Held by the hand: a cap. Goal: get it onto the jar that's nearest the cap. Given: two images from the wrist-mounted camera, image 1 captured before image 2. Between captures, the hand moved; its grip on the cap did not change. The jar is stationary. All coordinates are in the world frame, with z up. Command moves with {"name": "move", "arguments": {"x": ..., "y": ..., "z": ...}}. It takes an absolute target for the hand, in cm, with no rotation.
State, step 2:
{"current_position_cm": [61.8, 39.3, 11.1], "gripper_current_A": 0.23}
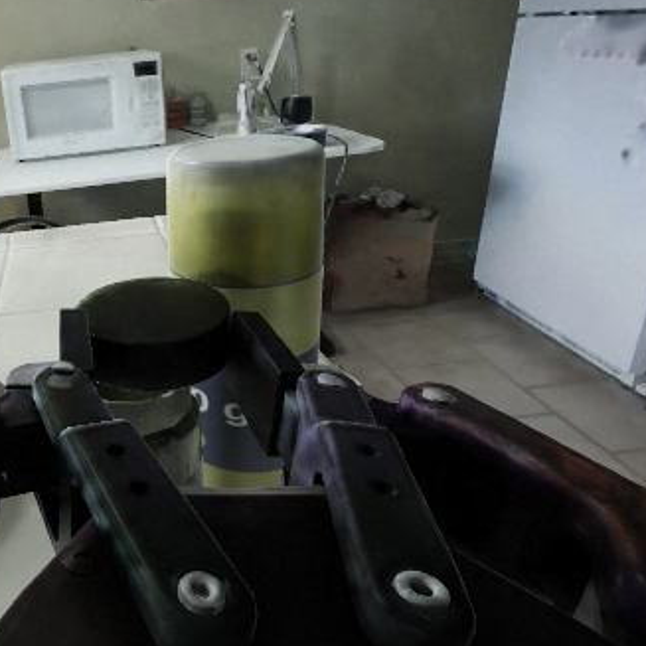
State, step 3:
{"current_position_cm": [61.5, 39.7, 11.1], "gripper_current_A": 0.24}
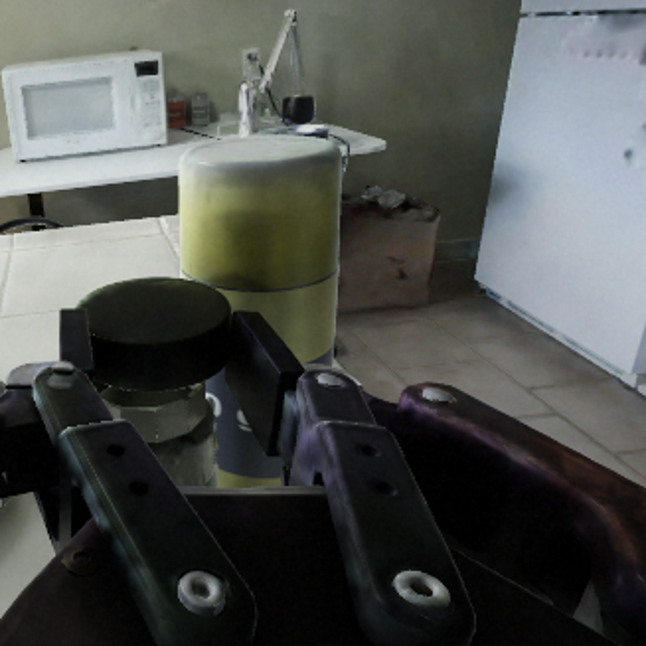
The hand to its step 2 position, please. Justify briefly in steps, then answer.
Now at [61.5, 39.7, 11.1]
Move by [0.3, -0.4, 0.0]
x: 61.5 + 0.3 = 61.8
y: 39.7 - 0.4 = 39.3
z: 11.1 + 0.0 = 11.1
Final answer: {"name": "move", "arguments": {"x": 61.8, "y": 39.3, "z": 11.1}}
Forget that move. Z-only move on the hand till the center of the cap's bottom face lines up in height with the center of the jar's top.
{"name": "move", "arguments": {"x": 61.5, "y": 39.7, "z": 9.8}}
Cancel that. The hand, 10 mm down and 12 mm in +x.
{"name": "move", "arguments": {"x": 62.7, "y": 39.7, "z": 10.1}}
